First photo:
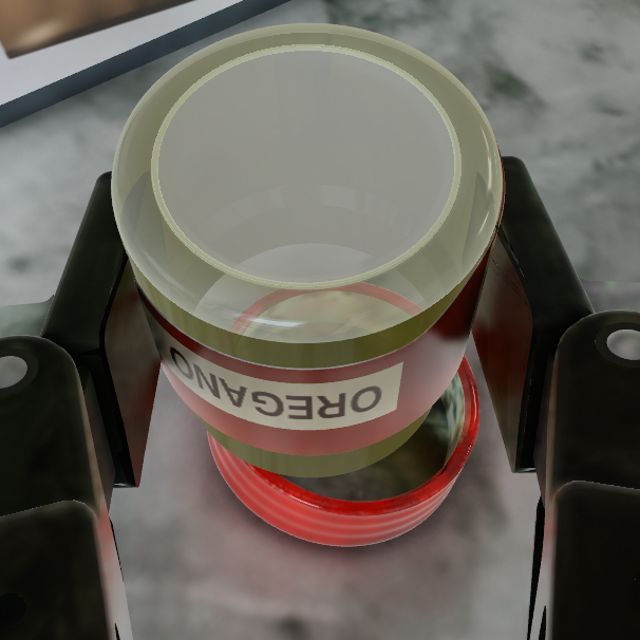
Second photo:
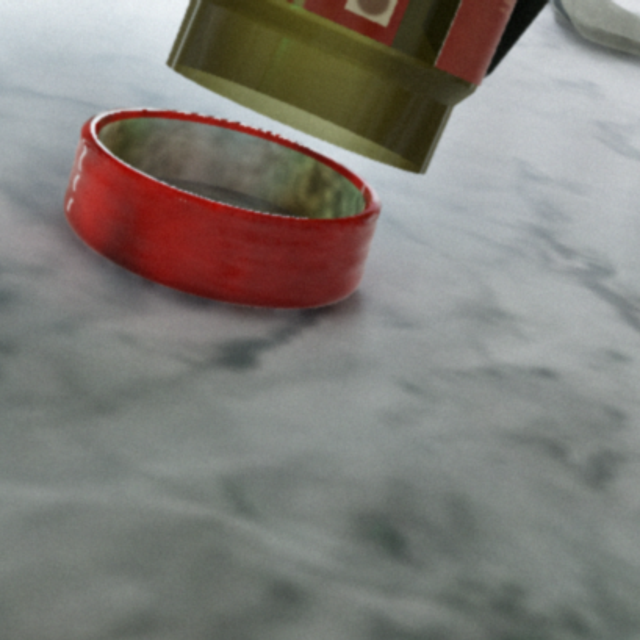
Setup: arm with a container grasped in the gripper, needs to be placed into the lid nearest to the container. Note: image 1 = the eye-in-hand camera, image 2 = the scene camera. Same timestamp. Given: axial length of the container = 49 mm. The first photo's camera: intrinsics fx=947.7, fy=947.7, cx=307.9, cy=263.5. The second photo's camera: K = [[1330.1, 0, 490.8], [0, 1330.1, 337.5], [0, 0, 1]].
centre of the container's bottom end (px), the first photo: [312, 352]
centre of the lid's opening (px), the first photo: [349, 384]
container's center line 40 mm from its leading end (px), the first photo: [306, 199]
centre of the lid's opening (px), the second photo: [237, 161]
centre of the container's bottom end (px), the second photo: [298, 119]
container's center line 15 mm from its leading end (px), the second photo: [337, 22]
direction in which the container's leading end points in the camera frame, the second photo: [-0.40, 0.90, 0.16]
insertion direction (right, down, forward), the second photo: [-0.31, 0.88, 0.35]
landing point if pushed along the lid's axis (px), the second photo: [285, 169]
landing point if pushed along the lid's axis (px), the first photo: [303, 378]

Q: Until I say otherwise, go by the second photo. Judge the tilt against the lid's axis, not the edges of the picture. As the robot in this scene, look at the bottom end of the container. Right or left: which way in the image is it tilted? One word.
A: left

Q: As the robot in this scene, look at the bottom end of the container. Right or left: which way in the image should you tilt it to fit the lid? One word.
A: right

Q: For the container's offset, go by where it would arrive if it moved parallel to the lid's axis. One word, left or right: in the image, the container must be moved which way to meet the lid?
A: left

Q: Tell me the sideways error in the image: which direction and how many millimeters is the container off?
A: Right, 6.9 mm

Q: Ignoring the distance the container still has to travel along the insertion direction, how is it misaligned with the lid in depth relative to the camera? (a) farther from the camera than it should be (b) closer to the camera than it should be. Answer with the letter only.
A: a

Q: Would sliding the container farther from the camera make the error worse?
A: Yes

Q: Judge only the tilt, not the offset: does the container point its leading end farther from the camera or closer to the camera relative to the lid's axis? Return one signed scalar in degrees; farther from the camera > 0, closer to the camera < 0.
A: -10

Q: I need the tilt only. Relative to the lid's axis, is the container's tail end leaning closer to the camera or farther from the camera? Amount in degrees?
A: farther, 10°

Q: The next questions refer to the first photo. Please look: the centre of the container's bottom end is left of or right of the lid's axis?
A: left

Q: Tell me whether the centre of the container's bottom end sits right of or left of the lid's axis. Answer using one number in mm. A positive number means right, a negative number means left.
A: -7.2
